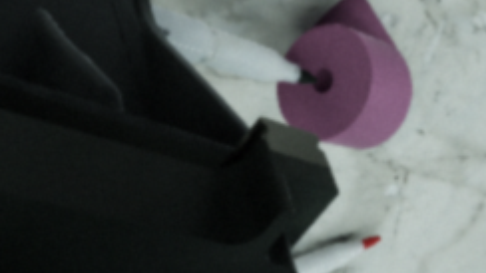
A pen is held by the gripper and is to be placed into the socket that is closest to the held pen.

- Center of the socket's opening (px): x=322, y=80
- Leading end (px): x=316, y=80
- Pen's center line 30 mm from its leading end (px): x=219, y=50
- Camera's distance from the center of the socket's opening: 22.8 cm
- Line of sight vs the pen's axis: 51°
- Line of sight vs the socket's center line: 36°
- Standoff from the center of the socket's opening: 2.7 mm
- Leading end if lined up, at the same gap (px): x=316, y=79
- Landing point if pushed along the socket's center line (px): x=322, y=82
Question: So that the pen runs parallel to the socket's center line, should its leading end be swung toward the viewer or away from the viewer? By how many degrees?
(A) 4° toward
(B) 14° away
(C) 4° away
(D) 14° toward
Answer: B
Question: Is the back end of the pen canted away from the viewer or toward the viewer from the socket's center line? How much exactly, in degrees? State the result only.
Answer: Away, 14°
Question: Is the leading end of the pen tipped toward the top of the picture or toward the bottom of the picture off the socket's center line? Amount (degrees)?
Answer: Down, 1°
